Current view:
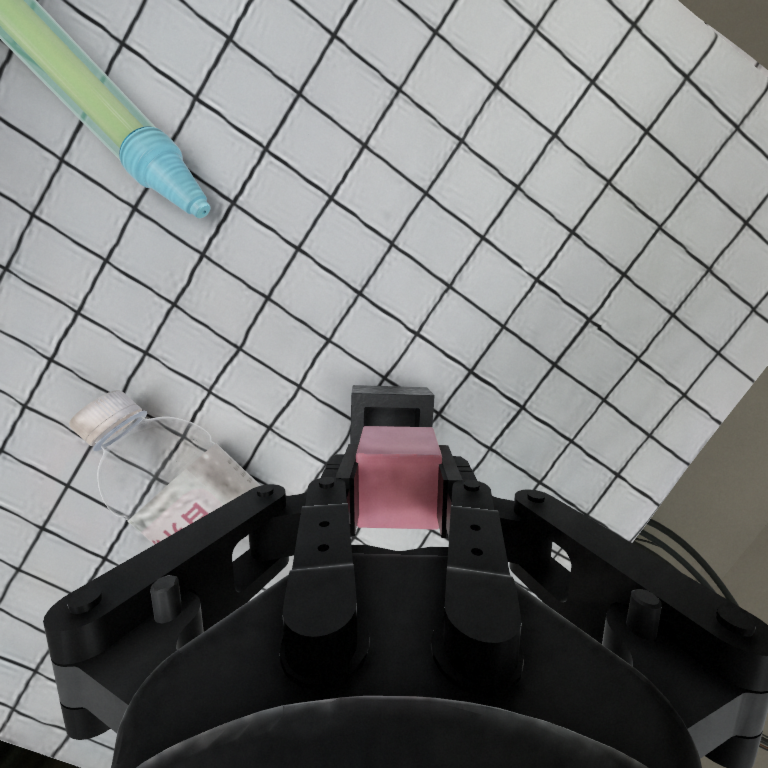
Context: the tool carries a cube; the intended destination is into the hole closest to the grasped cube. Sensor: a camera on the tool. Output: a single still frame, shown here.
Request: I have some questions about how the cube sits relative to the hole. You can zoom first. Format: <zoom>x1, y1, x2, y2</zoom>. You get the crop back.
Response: <zoom>280, 370, 440, 530</zoom>
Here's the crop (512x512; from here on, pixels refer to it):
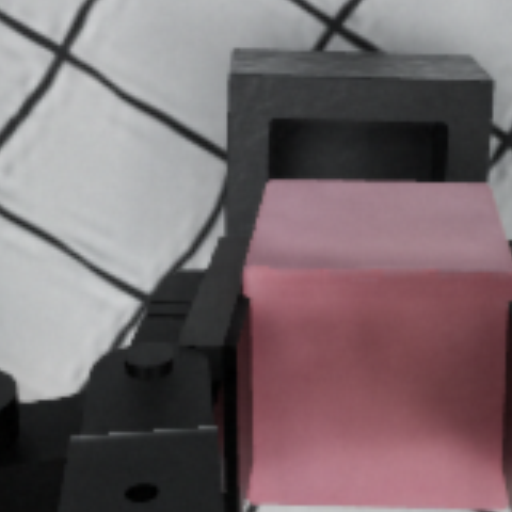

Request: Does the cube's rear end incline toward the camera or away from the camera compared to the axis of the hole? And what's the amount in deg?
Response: Away, 1 degree

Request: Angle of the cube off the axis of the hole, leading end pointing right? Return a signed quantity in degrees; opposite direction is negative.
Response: 5

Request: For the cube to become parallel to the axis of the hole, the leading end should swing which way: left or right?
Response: Left

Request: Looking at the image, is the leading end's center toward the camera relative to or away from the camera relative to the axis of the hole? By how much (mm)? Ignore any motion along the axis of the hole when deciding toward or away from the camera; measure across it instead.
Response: Toward, 8.0 mm

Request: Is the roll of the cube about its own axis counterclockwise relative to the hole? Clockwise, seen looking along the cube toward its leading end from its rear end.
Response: Yes

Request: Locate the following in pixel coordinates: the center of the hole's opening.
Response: x=355, y=204

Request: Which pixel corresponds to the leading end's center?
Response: x=377, y=281

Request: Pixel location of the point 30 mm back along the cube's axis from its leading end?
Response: x=378, y=382

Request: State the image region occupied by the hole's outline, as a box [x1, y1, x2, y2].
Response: [264, 118, 449, 288]

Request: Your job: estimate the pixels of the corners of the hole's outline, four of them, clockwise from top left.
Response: x=269, y=118, x=449, y=122, x=439, y=288, x=264, y=285

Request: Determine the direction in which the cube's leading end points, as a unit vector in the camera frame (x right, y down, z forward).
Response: [0.03, -0.21, 0.98]

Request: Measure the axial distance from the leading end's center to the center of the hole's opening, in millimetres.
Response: 59.6 mm

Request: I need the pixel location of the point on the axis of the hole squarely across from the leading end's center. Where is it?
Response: x=386, y=330

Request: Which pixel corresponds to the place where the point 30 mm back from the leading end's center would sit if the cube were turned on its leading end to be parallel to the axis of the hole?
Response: x=400, y=375

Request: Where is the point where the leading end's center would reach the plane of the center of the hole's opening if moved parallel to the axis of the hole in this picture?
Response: x=348, y=167
